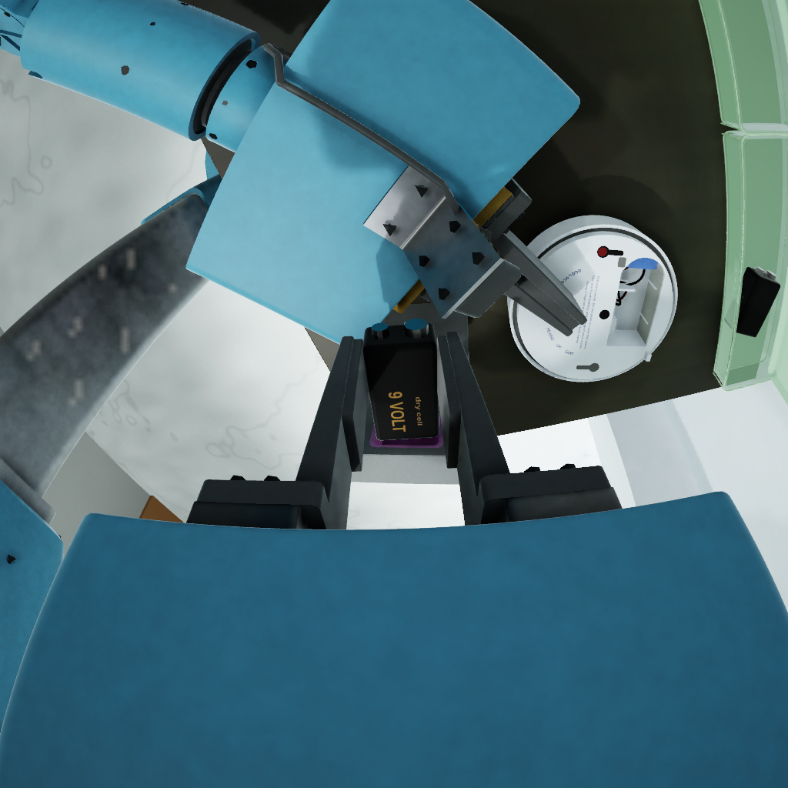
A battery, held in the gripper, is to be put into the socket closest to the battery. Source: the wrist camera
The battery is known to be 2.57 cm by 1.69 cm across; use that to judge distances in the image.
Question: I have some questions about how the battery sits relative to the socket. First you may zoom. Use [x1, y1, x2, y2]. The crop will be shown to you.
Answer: [310, 280, 520, 490]
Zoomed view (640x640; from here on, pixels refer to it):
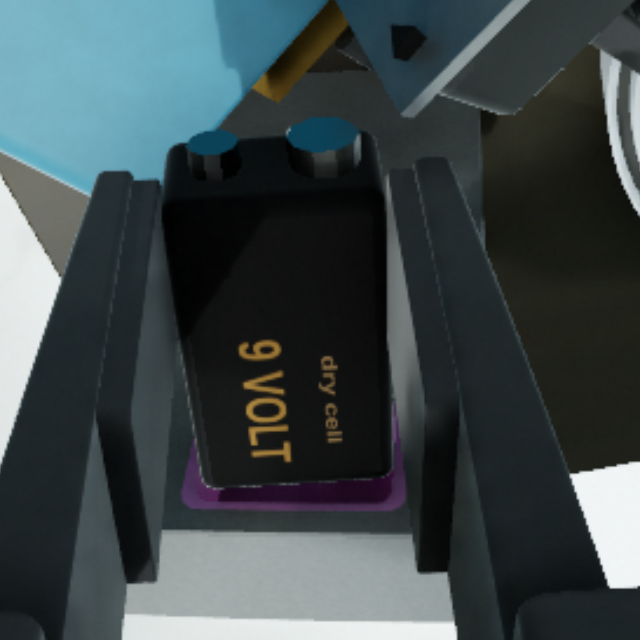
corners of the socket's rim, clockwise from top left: (212, 408), (397, 408), (390, 503), (193, 501)
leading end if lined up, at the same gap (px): (296, 446)
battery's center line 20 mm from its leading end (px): (286, 331)

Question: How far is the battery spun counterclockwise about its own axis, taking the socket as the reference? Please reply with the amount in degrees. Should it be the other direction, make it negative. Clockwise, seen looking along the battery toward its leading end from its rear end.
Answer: 7
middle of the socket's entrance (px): (297, 454)
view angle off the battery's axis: 47 deg

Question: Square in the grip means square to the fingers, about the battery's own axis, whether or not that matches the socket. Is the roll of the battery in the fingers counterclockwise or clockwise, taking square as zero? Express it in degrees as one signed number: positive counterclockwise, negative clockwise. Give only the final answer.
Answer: 0
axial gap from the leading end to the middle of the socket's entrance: 1.5 mm
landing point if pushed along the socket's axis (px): (298, 454)
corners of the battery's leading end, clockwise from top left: (207, 412), (385, 400), (394, 483), (202, 495)

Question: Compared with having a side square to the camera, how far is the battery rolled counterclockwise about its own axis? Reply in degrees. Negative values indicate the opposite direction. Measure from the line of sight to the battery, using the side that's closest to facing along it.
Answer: -3
